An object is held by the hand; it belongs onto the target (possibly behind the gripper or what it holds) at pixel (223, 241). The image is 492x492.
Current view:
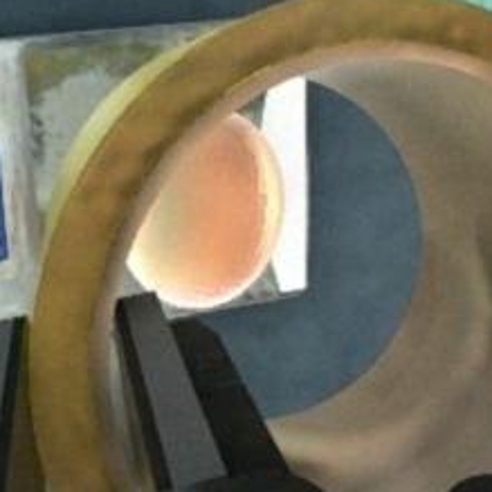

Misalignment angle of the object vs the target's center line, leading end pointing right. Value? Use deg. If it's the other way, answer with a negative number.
2
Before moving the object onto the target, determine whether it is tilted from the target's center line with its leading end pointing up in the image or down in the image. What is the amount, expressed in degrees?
Down, 9 degrees
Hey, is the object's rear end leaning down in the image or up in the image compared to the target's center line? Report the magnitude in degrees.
Up, 9 degrees
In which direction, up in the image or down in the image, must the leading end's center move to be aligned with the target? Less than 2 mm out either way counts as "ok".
Down
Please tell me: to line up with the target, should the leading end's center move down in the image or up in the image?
Down
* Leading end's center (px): (264, 246)
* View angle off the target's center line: 29 degrees
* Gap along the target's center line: 0.0149 m
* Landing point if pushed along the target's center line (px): (243, 222)
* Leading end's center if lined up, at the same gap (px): (242, 267)
